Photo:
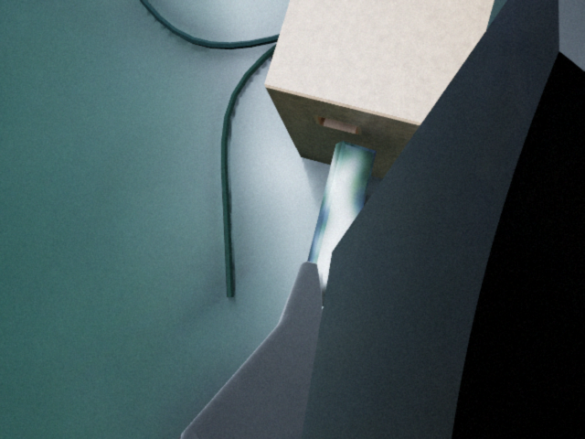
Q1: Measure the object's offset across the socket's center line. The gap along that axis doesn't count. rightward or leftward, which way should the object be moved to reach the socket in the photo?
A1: leftward
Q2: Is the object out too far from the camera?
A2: No
